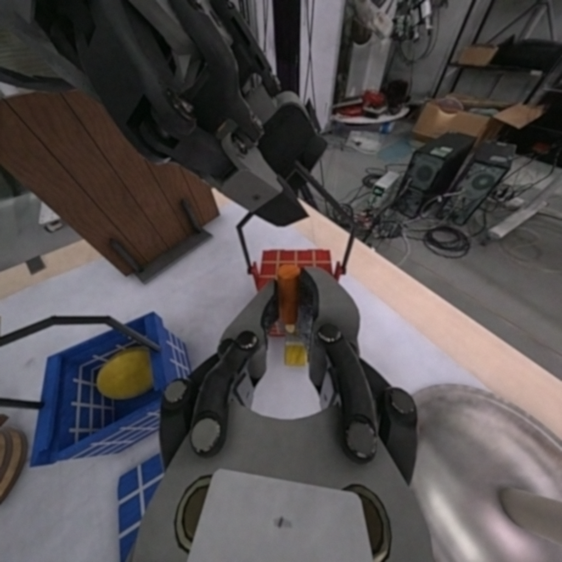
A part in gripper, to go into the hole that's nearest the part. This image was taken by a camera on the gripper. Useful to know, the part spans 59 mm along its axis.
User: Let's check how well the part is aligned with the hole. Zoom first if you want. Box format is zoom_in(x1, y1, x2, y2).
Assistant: zoom_in(250, 280, 350, 380)
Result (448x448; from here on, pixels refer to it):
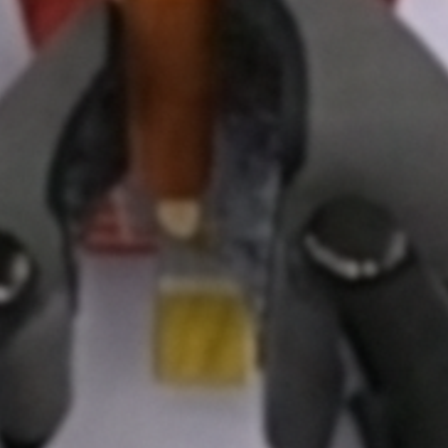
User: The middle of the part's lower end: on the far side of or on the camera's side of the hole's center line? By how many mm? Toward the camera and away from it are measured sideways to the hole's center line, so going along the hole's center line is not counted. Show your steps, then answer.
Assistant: Leading end at (178,226), hole at (203,234)
Gap along the axis ≈ 19.6 mm
Pushed straight in, it lands at (180,267)
Its miss has a component of 33.1 px towards the camera
Scale that way ≈ 5.12 px/mm
Offset = 33.1 / 5.12 = 6.5 mm
So: 6.5 mm to the camera's side
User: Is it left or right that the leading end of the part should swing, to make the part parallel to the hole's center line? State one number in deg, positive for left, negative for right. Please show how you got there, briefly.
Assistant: Leading end at (178,226)
50 mm back along its center line: (172,9)
If it were straight, that would be at (169,69)
The difference has a component of 3.7 px right
At about 7.74 px/mm, that's 3.7 / 7.74 = 0.5 mm
Its tail end leans asin(0.5 / 50) = 1° that way, so its leading end points left
So: -1
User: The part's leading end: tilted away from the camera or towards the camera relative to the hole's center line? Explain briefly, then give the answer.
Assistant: If it were straight, the part would be seen about 23° from end-on
It's seen about 34° from end-on
Its tail end leans 34 - 23 = 11° away from the camera, so its leading end points towards the camera
So: Towards
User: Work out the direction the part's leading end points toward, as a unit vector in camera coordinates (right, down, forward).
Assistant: [0.05, 0.74, 0.67]
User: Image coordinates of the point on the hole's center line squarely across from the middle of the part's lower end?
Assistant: (203,190)
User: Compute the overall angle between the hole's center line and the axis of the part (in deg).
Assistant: 11
